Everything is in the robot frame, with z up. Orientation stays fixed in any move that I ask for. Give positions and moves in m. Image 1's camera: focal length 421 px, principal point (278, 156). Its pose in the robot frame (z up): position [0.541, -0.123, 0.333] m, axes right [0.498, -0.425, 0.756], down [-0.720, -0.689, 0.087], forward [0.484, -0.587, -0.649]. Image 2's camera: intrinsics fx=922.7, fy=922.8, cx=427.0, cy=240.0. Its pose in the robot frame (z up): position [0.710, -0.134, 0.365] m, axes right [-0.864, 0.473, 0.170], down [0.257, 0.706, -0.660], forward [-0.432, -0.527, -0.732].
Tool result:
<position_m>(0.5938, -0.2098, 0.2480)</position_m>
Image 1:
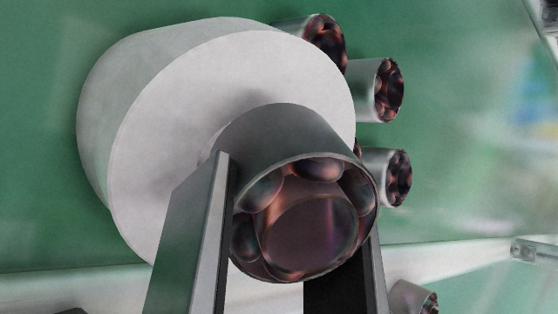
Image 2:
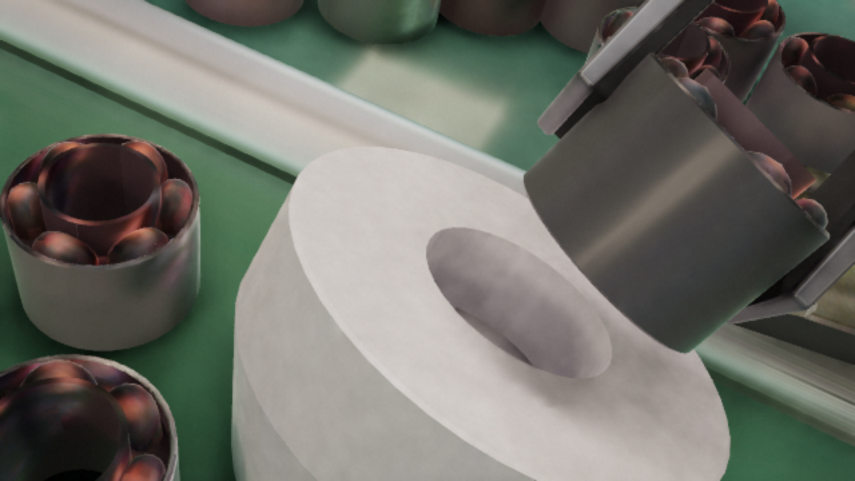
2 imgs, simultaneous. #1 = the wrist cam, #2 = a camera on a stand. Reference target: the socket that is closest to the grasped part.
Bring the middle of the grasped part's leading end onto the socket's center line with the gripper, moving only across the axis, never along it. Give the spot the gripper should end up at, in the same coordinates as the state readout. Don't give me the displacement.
(0.5898, -0.2229, 0.2452)
